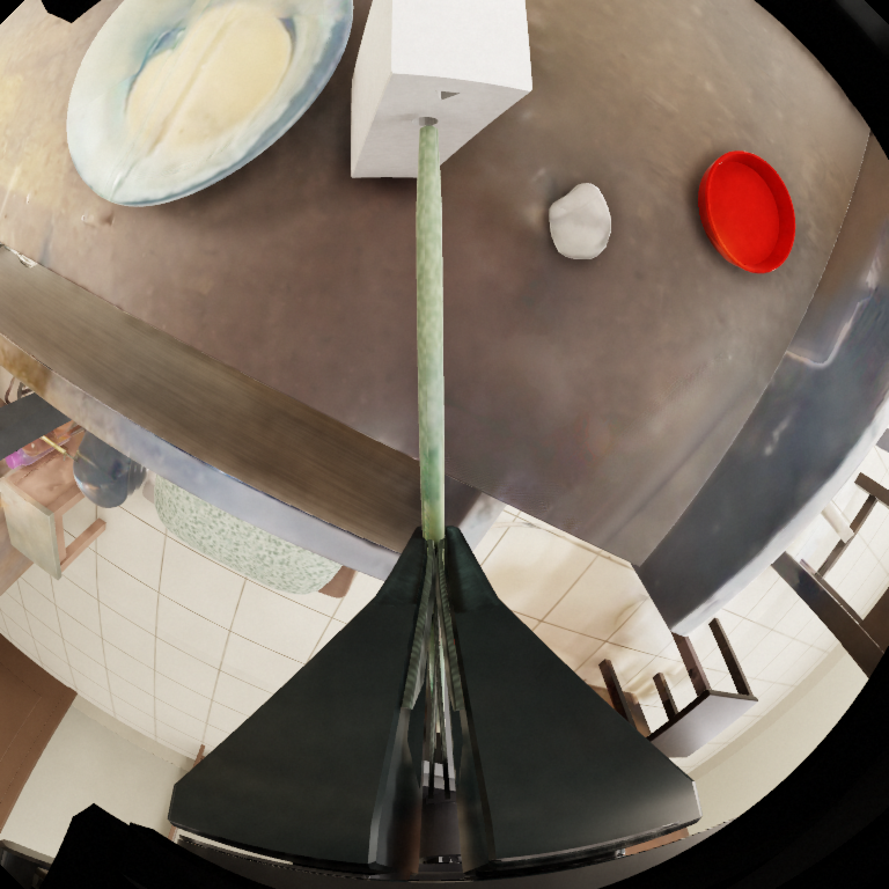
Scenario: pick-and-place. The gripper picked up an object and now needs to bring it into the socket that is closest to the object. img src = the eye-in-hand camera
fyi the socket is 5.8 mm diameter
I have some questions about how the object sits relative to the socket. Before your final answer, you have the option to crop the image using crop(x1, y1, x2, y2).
crop(330, 80, 500, 250)
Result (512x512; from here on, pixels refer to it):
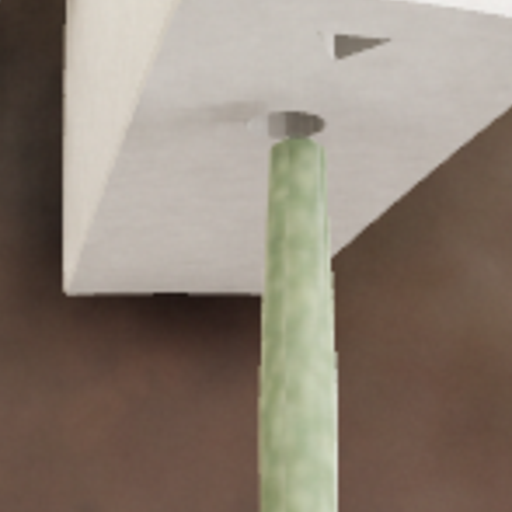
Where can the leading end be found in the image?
(297, 140)
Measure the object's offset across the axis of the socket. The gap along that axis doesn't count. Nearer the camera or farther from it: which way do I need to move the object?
Farther from it.
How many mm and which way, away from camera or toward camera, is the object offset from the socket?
4.6 mm toward the camera.
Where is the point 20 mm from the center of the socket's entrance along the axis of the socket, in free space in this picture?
(290, 368)
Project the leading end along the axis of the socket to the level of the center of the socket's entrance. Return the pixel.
(296, 102)
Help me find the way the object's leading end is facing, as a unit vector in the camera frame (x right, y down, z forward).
[-0.01, -0.97, -0.25]
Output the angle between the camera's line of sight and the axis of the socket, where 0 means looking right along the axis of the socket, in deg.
68
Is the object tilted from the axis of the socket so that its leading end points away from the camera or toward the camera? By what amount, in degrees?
8° away
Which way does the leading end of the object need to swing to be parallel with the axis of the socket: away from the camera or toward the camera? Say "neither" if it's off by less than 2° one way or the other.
toward
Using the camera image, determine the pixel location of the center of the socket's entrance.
(286, 125)
